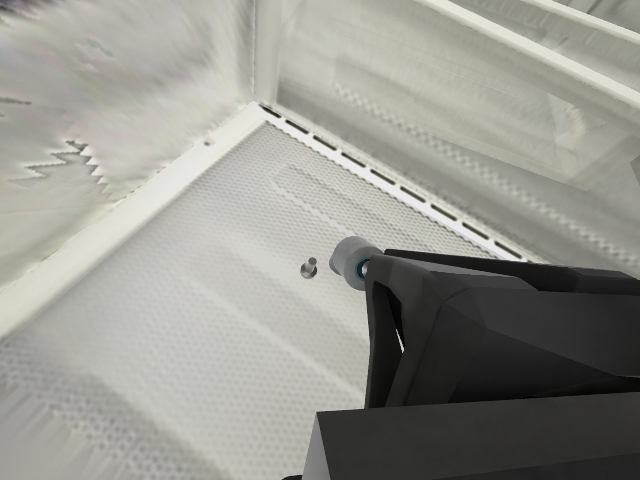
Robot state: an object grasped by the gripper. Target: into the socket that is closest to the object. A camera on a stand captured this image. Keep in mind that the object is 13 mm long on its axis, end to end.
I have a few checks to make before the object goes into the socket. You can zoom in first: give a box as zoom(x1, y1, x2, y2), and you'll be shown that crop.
zoom(330, 230, 430, 330)
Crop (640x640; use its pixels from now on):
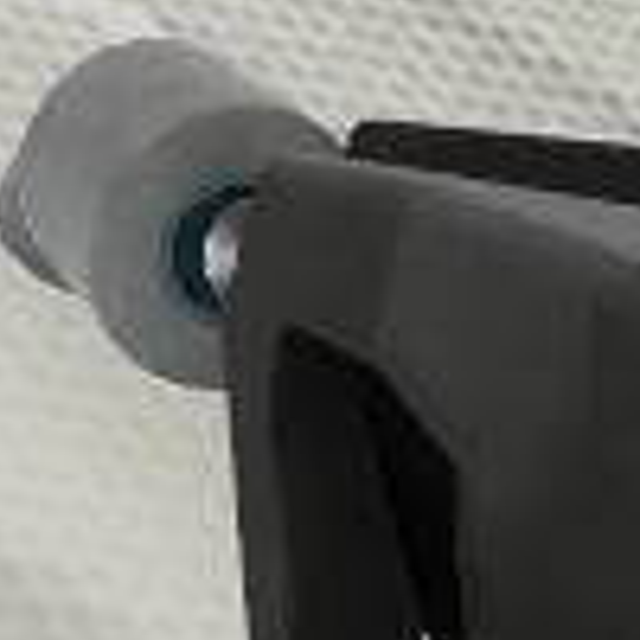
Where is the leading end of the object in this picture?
(249, 263)
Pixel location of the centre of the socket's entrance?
(235, 251)
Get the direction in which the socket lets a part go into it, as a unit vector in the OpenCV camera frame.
[-0.21, -0.24, 0.95]
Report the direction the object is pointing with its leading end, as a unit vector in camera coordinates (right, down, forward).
[-0.25, 0.22, 0.94]
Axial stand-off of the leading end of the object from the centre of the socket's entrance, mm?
2.3 mm
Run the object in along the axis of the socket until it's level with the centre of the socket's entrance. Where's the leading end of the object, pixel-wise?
(238, 252)
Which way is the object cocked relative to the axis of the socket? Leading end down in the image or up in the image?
Down
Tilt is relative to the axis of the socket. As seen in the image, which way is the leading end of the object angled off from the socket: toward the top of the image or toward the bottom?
bottom
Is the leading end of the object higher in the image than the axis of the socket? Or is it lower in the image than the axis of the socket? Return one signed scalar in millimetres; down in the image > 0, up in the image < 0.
0.2
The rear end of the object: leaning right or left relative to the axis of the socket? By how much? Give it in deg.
Right, 4°
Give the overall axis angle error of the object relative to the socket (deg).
27°
